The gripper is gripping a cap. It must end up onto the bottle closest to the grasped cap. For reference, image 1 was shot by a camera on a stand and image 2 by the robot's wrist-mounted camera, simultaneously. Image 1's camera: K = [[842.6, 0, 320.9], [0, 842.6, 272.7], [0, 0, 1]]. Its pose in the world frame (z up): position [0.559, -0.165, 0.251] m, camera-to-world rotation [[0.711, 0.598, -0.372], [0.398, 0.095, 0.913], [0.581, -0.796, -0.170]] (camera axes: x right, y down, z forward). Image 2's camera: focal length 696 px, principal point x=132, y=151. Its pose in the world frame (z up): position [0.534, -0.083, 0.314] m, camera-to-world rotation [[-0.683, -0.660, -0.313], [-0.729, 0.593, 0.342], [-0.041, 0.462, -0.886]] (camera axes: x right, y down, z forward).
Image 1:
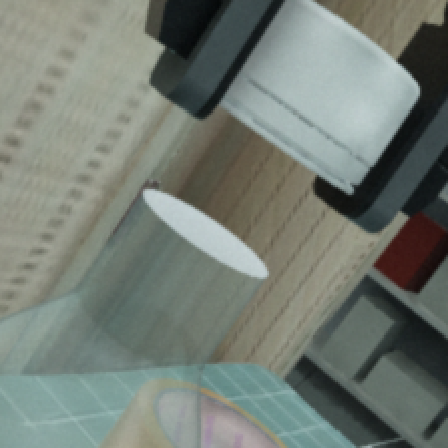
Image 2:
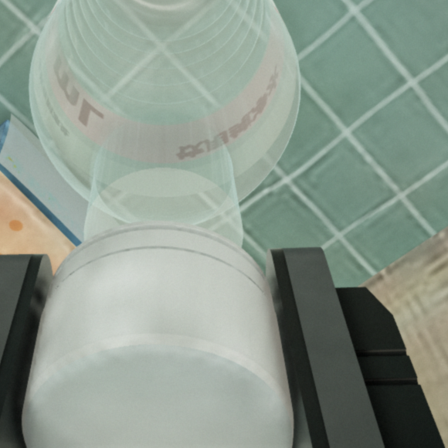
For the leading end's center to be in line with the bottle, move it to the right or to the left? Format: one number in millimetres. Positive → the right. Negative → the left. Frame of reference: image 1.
-0.9
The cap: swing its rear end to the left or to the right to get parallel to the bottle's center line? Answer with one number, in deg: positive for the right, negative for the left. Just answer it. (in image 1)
1
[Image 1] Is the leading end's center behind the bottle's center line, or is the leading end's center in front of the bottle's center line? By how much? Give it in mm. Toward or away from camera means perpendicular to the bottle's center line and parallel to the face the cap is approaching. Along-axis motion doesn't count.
1.4 mm in front
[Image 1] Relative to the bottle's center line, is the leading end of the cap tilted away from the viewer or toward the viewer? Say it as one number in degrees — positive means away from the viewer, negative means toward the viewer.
-3
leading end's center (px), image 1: x=276, y=143
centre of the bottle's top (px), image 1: x=207, y=233
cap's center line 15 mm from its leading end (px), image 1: x=326, y=68
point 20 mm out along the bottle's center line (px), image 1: x=272, y=138
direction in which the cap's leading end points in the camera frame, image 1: [-0.57, 0.81, 0.12]
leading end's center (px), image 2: x=159, y=310
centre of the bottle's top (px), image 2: x=163, y=237
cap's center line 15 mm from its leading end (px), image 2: x=157, y=399
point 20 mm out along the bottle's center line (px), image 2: x=162, y=320
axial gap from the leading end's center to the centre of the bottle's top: 19.9 mm
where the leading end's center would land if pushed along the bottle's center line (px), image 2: x=160, y=229
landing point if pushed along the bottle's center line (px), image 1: x=210, y=237
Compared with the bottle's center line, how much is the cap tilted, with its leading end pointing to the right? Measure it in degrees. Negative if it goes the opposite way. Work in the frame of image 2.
0
